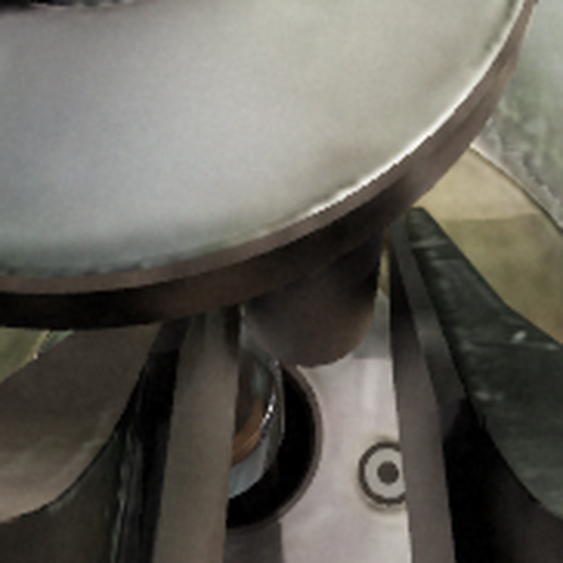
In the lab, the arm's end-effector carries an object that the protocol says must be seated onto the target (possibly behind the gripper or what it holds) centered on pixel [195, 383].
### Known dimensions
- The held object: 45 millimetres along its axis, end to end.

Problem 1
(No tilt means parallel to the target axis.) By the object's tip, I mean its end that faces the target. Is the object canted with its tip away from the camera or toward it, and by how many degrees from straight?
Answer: Tip away from the camera, 4.9°

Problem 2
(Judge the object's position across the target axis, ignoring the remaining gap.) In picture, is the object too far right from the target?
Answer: Yes

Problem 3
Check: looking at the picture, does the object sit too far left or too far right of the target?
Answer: Too far right

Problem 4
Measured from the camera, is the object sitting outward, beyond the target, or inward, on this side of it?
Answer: Outward
